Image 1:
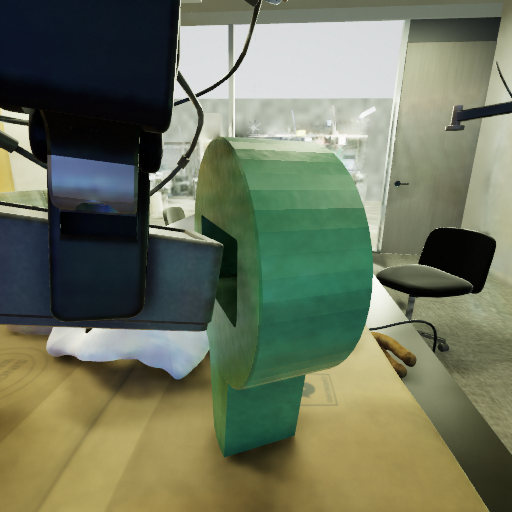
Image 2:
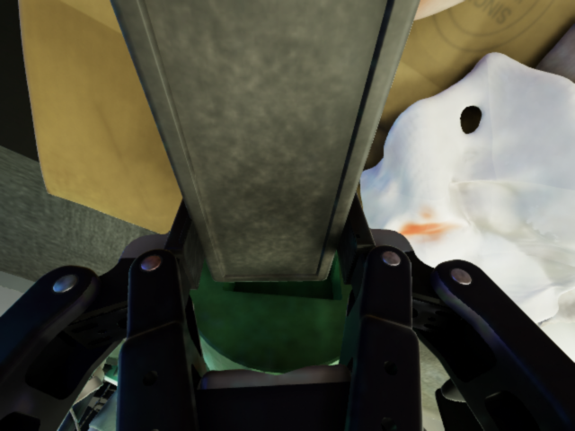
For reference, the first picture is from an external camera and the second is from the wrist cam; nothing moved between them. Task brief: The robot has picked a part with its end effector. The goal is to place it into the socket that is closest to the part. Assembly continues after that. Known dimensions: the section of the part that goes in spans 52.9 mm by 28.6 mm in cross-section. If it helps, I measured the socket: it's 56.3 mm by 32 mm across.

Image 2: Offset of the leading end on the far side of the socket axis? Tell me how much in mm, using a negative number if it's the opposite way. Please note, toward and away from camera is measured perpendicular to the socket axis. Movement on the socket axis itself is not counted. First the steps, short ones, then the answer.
Image 2: leading end at (270, 257), socket at (284, 269)
Image 1: leading end at (202, 272), socket at (216, 263)
Let g be the gap along the axis, d the offset away from image 2's camera, and s the offset to the right in image 2
s ≈ -7.0 mm
In image 2 it looks 5.5 mm out along the axis: 0.65 g + 0.76 d + 0.03 s = 5.5
In image 1 it looks 5.5 mm out along the axis: 0.97 g + 0.05 d + 0.23 s = 5.5
Solving: g = 7.3 mm, d = 1.3 mm
Answer: 1.3

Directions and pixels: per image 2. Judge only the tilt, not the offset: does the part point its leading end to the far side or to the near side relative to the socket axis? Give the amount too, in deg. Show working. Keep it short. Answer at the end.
If it were straight, the part would be seen about 43° from end-on
It's seen about 32° from end-on
Its tail end leans 43 - 32 = 11° to the near side, so its leading end points to the far side
Answer: far side, 11 degrees

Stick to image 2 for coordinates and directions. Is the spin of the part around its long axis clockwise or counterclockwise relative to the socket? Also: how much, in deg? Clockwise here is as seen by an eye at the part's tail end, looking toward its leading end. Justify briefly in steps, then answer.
Across its leading end, its midline runs from (218, 257) to (321, 256)
Matched to the socket, that would run from (219, 252) to (321, 261)
So it's rolled about 6° counterclockwise
Answer: counterclockwise, 6 degrees

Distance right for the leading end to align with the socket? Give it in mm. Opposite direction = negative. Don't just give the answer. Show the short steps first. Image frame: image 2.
Leading end at (270, 257), socket at (284, 269)
Gap along the axis ≈ 7.2 mm
Pushed straight in, it lands at (270, 266)
Its miss has a component of 13.6 px left
Scale that way ≈ 1.95 px/mm
Offset = 13.6 / 1.95 = 7.0 mm
Answer: 7.0

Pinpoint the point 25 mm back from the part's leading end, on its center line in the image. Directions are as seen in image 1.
(132, 264)

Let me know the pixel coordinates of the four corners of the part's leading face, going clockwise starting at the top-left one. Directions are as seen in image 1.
(195, 230), (226, 244), (212, 332), (186, 290)

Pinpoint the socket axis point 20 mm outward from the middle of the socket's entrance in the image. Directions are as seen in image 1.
(165, 267)

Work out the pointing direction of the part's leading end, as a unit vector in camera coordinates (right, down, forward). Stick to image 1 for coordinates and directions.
[0.92, 0.12, 0.38]

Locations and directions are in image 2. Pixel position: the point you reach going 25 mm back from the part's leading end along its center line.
(270, 225)

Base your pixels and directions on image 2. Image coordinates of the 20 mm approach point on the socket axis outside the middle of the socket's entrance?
(285, 240)

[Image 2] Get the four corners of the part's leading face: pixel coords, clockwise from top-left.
(222, 234), (318, 234), (325, 282), (214, 283)

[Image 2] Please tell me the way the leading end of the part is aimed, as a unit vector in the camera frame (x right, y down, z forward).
[-0.04, 0.65, 0.75]

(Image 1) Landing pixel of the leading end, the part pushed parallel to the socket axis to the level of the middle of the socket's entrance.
(220, 270)
